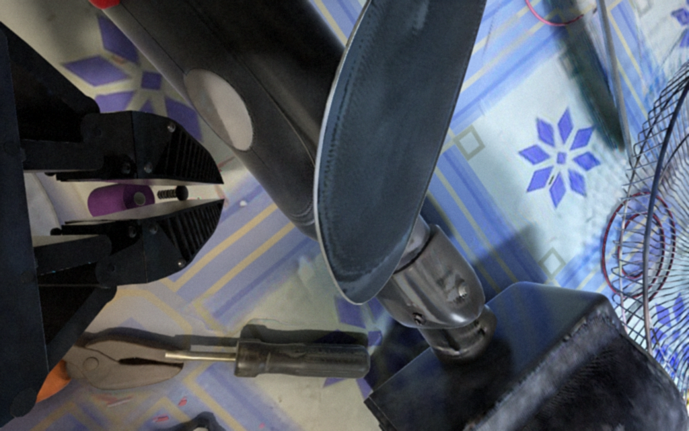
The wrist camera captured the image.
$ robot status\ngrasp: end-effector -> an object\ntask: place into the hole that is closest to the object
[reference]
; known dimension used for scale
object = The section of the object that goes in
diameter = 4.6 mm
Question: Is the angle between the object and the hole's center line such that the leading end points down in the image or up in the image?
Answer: Up
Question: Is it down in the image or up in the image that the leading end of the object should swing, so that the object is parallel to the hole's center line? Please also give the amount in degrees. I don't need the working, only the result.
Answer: Down, 4°
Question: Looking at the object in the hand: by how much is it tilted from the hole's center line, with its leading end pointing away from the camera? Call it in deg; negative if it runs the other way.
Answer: -6
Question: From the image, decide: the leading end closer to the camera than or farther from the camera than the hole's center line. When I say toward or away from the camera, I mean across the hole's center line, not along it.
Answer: Farther
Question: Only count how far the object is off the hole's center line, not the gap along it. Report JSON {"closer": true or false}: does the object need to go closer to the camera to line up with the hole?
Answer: {"closer": true}
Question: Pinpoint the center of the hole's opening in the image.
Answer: (139, 198)
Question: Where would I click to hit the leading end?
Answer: (156, 195)
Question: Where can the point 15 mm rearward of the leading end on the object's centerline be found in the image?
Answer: (183, 192)
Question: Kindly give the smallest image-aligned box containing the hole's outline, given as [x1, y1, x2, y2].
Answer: [134, 192, 144, 204]
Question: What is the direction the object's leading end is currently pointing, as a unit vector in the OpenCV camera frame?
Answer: [-0.98, 0.07, 0.20]
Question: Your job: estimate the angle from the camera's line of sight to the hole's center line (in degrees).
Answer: 43°
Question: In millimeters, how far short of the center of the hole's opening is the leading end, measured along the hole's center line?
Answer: 8.1 mm
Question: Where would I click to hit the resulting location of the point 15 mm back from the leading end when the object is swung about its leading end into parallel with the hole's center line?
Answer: (180, 190)
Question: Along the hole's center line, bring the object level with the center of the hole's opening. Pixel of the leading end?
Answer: (144, 197)
